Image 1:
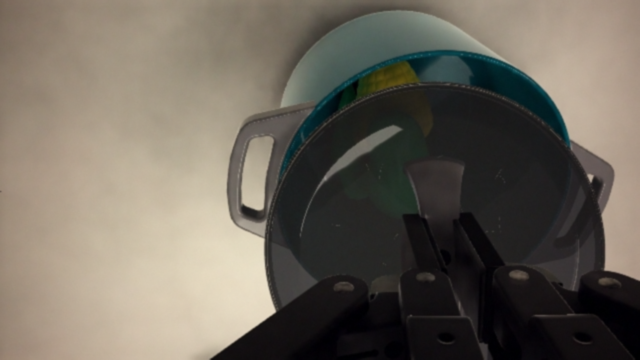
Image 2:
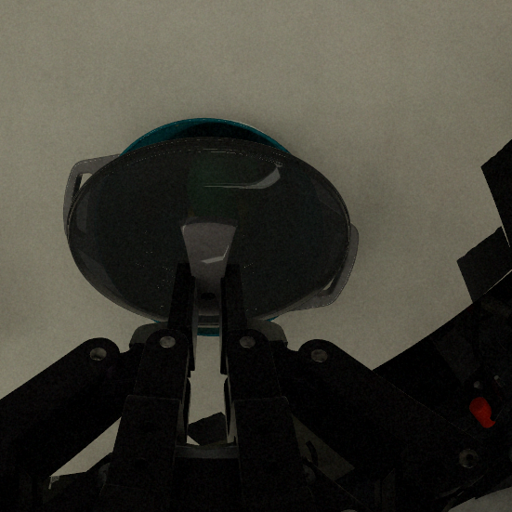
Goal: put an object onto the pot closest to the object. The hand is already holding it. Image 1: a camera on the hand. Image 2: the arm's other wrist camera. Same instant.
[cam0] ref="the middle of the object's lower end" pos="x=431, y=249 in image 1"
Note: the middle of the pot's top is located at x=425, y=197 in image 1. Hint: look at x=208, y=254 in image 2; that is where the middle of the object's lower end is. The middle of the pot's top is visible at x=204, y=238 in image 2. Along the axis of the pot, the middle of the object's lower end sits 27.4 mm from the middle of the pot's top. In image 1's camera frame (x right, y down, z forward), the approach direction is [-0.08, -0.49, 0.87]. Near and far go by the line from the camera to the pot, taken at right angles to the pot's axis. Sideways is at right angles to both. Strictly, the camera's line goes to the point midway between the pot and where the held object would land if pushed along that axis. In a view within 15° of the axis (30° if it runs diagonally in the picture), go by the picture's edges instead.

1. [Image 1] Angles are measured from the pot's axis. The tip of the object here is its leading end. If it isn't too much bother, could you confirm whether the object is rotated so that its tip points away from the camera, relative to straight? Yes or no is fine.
Yes

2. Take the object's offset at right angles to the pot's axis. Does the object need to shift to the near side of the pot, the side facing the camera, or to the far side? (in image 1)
near

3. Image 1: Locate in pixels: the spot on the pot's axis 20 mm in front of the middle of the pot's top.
x=440, y=227

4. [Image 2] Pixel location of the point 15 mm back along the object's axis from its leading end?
x=208, y=286

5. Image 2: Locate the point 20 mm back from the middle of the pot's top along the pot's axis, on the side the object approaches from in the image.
x=198, y=254

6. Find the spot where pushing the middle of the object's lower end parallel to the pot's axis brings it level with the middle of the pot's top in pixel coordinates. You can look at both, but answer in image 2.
x=215, y=232

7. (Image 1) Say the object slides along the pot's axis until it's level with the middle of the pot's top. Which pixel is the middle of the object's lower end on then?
x=412, y=206

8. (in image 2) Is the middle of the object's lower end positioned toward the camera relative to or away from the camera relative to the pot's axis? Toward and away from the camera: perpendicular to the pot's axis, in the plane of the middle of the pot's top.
toward

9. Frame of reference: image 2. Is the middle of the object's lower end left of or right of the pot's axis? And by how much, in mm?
right, 3.8 mm

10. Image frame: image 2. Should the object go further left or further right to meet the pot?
left
